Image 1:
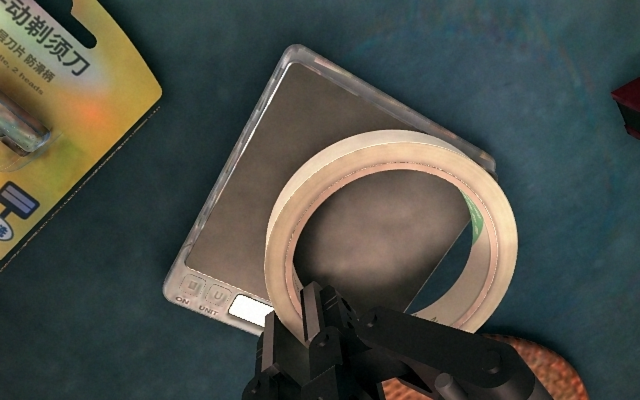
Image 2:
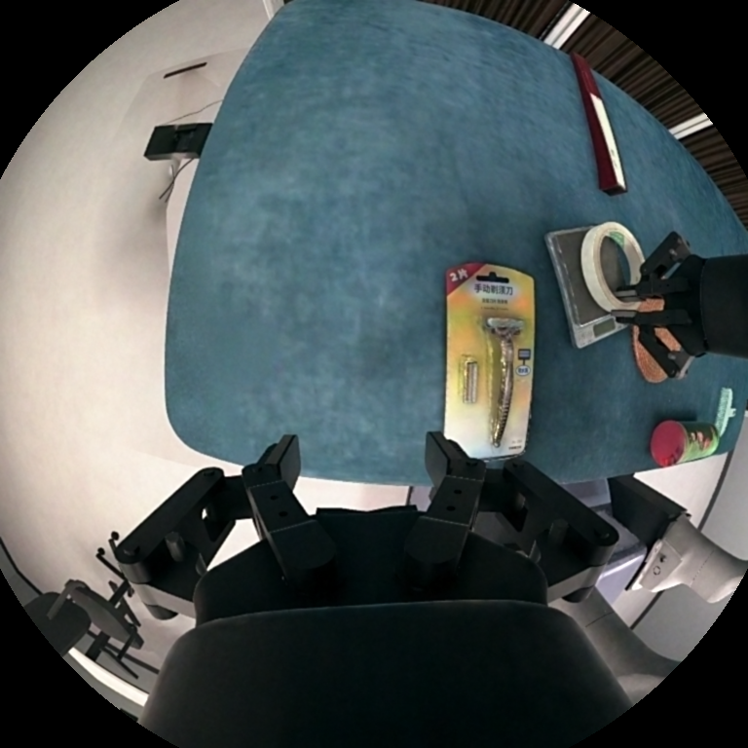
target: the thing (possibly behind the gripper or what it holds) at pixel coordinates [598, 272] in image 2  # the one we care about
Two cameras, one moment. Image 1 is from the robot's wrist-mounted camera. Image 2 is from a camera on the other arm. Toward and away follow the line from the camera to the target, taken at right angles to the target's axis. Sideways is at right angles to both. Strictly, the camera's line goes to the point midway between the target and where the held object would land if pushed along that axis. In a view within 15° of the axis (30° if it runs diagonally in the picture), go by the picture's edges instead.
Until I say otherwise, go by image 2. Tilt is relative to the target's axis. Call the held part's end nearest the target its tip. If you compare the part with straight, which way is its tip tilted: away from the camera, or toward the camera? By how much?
Away from the camera, 3 degrees

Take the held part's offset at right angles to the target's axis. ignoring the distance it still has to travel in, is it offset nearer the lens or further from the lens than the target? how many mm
further from the lens, 18.9 mm

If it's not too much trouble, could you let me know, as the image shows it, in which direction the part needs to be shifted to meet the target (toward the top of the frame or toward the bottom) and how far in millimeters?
Toward the bottom of the frame, 2.0 mm

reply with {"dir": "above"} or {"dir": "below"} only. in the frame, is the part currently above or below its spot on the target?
{"dir": "above"}
